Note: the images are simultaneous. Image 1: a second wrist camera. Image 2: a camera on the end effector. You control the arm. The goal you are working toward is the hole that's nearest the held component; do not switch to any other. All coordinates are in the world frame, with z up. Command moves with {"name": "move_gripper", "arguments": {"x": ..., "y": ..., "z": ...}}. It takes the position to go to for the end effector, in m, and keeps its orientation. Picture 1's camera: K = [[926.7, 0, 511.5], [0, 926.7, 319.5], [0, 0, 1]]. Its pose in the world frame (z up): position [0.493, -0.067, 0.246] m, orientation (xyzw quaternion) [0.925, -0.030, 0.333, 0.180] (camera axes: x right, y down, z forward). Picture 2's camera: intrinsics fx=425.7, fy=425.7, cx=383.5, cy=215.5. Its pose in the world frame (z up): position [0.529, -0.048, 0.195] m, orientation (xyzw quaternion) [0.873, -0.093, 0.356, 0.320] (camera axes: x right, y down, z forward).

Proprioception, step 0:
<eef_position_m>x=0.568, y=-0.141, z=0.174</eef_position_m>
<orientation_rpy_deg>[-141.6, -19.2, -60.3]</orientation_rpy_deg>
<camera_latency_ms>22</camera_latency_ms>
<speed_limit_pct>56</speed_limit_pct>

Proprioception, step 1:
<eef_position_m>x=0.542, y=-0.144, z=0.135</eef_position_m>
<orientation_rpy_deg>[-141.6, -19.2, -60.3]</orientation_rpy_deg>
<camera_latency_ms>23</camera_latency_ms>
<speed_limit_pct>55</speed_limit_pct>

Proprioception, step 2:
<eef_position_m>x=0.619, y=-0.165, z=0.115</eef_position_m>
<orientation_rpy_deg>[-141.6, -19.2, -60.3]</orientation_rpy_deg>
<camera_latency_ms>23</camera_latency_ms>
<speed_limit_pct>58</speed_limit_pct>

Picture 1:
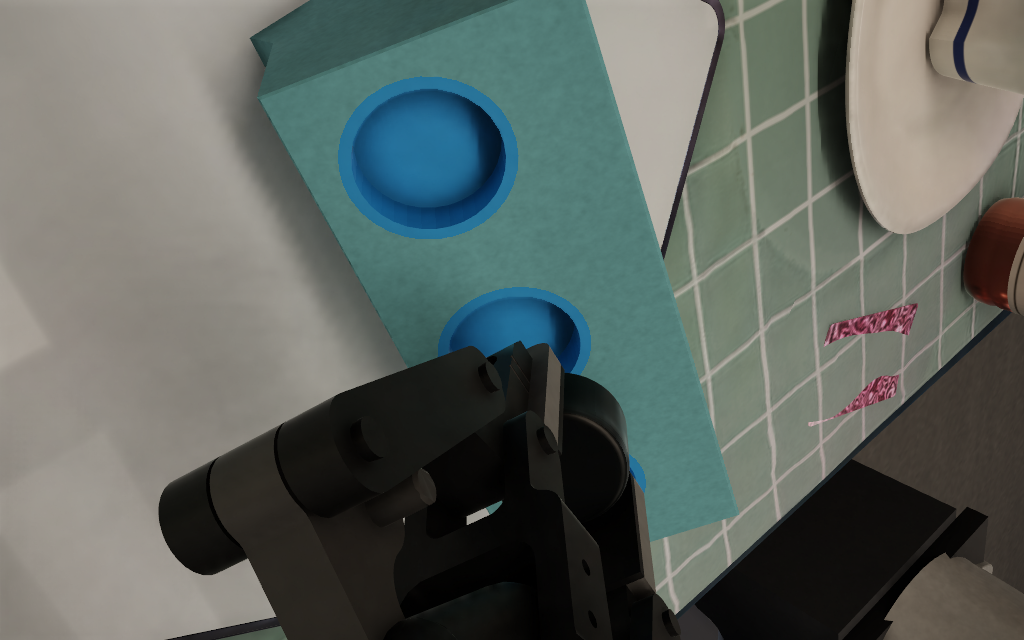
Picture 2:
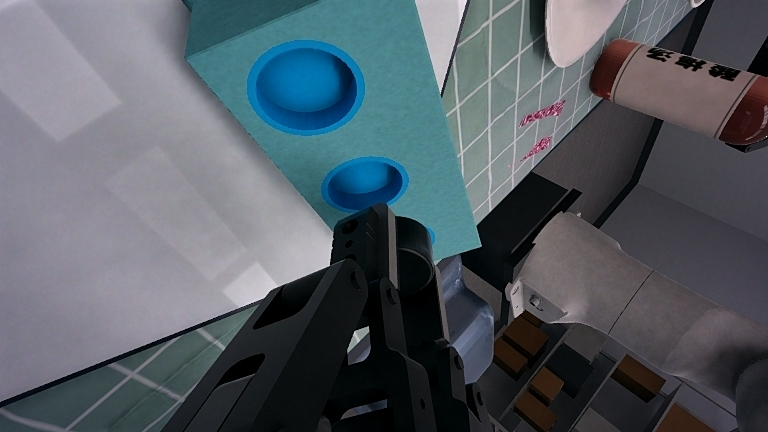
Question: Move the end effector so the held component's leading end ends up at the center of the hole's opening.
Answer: {"name": "move_gripper", "arguments": {"x": 0.629, "y": -0.158, "z": 0.086}}

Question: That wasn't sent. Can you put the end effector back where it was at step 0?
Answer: {"name": "move_gripper", "arguments": {"x": 0.568, "y": -0.141, "z": 0.174}}
